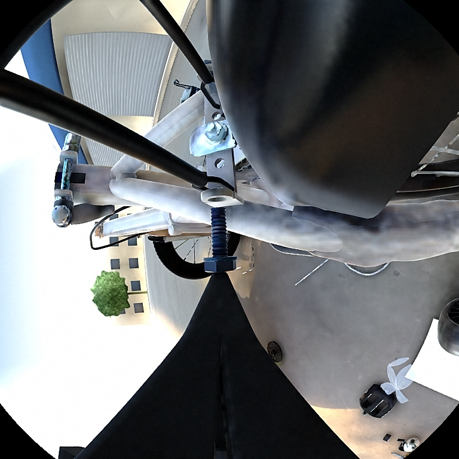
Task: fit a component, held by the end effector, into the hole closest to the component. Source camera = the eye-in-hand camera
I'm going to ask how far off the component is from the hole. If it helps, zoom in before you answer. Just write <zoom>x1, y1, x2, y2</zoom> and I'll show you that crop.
<zoom>150, 160, 280, 290</zoom>
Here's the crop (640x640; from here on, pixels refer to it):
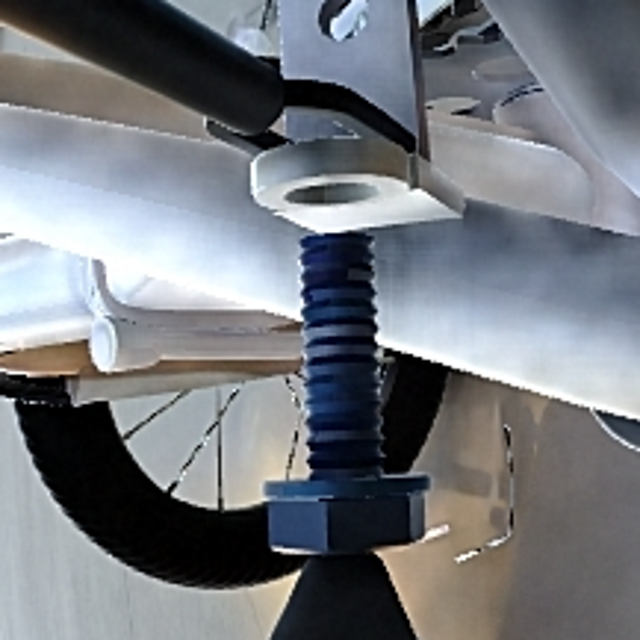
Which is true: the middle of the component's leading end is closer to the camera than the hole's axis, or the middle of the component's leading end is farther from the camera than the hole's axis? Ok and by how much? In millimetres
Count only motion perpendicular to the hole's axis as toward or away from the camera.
3.2 mm closer
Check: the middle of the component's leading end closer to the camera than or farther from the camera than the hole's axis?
Closer
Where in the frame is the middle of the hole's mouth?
(332, 194)
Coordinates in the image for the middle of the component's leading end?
(336, 241)
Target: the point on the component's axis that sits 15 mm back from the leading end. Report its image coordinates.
(345, 449)
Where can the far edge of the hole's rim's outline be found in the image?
(332, 205)
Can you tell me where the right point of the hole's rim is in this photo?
(379, 192)
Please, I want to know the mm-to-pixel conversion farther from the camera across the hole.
3.2
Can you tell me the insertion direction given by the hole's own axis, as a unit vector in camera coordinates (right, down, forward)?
[-0.06, -0.99, 0.09]
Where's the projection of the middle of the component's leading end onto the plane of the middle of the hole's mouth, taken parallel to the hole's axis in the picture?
(333, 183)
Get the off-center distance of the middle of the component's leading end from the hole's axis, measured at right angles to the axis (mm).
3.2
